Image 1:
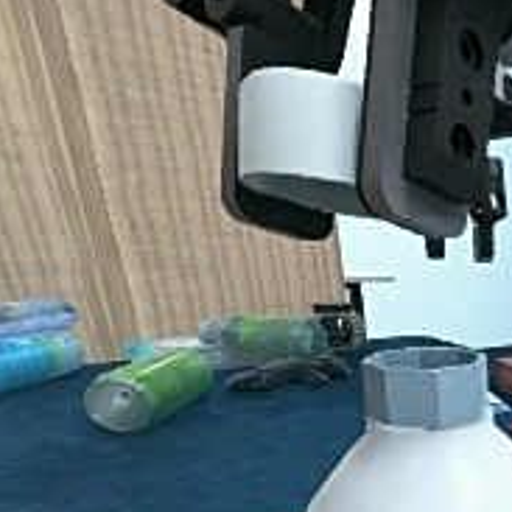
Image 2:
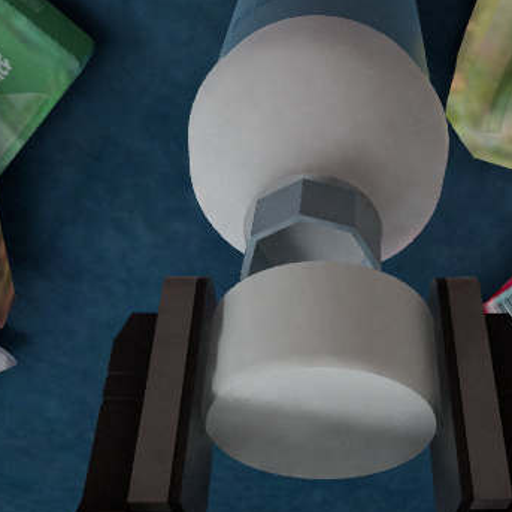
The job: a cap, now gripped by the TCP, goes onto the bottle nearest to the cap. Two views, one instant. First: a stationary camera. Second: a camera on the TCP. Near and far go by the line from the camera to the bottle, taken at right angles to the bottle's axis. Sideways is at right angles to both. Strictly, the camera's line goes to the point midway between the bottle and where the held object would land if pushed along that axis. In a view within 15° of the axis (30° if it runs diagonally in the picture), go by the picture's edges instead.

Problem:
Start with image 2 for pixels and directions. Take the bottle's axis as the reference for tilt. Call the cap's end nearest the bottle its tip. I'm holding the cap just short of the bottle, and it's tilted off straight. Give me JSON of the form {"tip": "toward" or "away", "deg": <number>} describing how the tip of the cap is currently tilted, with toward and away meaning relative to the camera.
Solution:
{"tip": "toward", "deg": 11}

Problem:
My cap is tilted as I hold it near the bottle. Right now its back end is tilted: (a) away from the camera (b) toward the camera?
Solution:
a

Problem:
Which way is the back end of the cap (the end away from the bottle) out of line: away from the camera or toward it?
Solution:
Away from the camera

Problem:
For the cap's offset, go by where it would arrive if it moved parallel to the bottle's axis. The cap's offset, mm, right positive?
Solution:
3.2 mm

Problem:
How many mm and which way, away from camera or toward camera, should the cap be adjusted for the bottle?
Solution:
16.3 mm away from the camera.

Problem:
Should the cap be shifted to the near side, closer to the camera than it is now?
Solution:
No
